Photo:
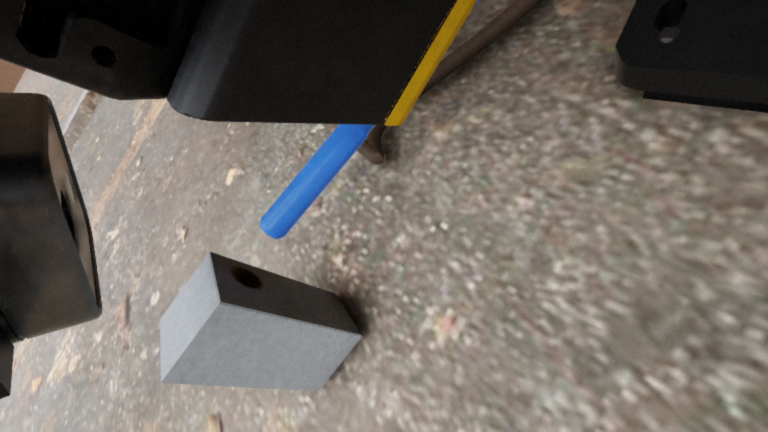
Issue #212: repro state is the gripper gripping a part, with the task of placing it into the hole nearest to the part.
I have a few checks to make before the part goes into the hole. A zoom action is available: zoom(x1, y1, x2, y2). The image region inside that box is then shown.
zoom(180, 150, 370, 340)
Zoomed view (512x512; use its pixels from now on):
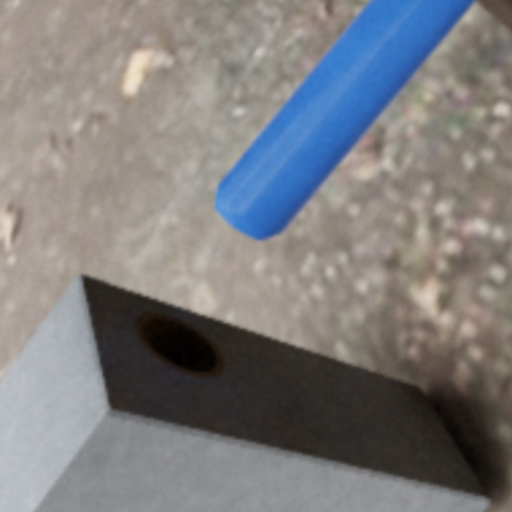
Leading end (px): (240, 221)
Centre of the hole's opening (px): (180, 344)
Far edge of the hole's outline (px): (191, 329)
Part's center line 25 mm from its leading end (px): (377, 55)
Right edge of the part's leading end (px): (271, 243)
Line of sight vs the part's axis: 74°
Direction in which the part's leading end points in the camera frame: [-0.64, 0.76, 0.04]
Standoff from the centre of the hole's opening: 18 mm
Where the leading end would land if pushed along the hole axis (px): (153, 340)
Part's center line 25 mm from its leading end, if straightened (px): (367, 48)
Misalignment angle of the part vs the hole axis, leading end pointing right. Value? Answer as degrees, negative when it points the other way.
-3
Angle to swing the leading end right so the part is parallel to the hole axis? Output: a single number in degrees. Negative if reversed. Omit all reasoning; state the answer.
3
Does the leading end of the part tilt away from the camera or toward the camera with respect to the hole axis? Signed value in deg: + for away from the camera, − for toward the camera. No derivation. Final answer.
-2
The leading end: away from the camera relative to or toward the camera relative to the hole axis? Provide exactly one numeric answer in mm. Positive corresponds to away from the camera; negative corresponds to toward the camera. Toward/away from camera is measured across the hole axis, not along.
-3
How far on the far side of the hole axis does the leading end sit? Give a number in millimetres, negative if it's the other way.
-3
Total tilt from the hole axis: 4°
